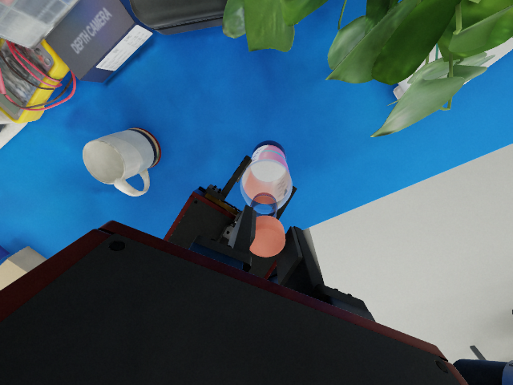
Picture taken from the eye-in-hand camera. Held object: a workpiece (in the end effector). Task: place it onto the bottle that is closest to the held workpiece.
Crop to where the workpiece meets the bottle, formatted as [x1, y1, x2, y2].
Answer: [210, 170, 310, 270]
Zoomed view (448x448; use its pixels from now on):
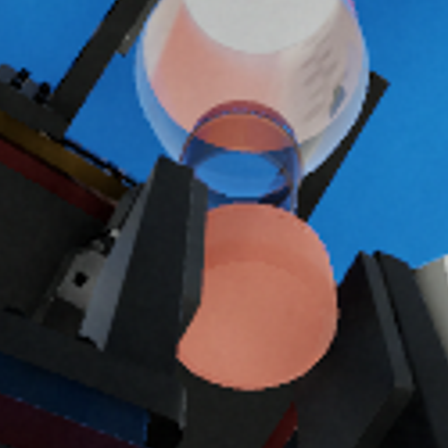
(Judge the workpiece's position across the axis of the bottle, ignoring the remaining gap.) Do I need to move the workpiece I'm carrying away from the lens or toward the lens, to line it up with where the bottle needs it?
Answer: I need to move it away from the lens.
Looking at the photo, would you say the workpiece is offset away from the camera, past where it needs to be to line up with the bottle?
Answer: No
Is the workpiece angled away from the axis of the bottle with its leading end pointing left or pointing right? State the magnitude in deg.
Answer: left, 1°
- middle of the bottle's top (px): (238, 198)
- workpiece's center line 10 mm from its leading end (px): (247, 306)
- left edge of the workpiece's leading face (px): (166, 266)
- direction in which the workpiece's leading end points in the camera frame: [0.05, -0.39, 0.92]
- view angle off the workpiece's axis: 34°
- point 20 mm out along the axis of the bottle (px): (233, 251)
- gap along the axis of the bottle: 33.1 mm
